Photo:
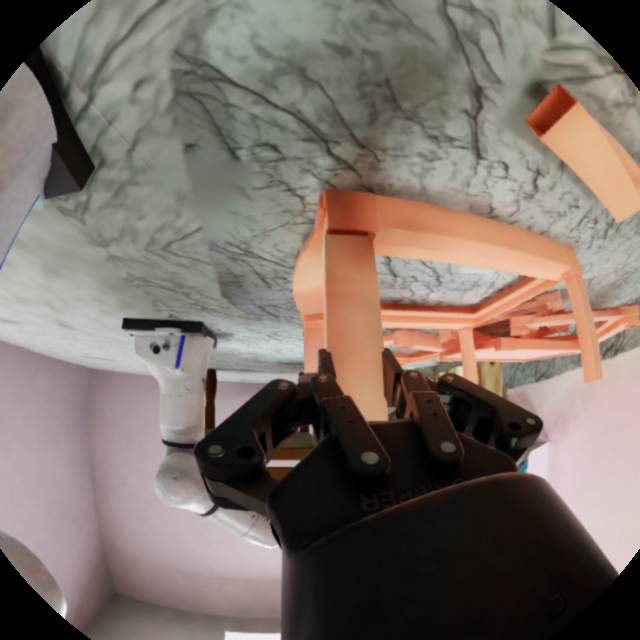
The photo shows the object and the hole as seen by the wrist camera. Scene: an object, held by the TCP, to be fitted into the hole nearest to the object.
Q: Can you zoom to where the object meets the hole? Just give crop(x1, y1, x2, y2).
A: crop(190, 190, 470, 470)
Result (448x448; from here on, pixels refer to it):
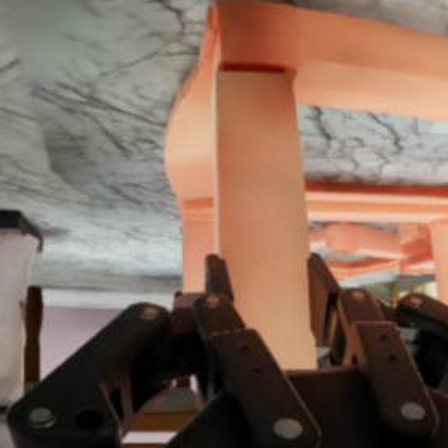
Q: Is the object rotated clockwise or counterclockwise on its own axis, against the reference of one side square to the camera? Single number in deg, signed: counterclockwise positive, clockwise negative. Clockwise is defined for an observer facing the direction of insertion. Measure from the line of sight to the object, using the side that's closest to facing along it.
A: -10
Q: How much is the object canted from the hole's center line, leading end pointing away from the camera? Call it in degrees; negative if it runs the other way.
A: 2
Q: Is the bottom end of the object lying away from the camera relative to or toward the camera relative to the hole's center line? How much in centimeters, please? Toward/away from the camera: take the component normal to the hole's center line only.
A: Toward, 0.17 cm
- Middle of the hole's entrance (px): (257, 77)
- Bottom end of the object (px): (251, 84)
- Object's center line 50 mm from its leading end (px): (257, 182)
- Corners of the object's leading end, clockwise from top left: (214, 70), (292, 74), (284, 97), (211, 95)
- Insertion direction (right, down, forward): [-0.01, -0.96, 0.29]
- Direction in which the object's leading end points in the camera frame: [-0.01, -0.95, 0.32]
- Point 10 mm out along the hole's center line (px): (259, 94)
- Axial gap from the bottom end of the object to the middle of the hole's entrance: 0.51 cm
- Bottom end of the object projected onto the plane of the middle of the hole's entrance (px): (250, 75)
